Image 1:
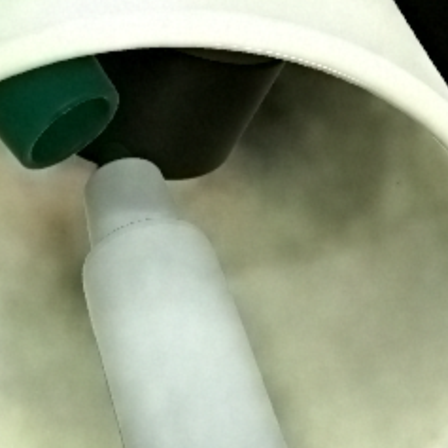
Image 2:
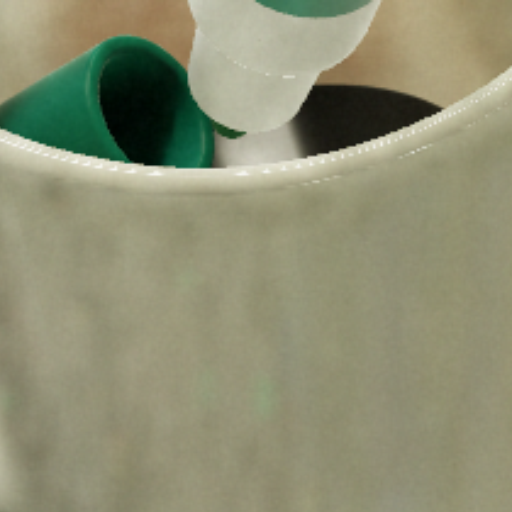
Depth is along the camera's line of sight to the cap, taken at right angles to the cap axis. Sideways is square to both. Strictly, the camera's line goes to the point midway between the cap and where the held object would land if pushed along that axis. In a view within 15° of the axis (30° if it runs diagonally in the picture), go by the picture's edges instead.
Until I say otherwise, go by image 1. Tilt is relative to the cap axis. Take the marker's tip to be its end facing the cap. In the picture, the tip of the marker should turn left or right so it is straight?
left
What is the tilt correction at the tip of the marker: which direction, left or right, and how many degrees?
Left, 13.1°
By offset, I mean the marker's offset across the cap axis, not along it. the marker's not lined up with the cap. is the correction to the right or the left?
to the left
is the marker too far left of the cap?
no
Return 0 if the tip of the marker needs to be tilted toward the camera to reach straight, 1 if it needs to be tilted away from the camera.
0
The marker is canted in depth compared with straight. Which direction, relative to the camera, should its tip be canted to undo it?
Toward the camera
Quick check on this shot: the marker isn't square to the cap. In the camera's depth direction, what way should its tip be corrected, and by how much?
Toward the camera, 24.9°
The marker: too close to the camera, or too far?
Too far
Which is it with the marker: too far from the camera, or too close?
Too far from the camera, 5.6 mm.
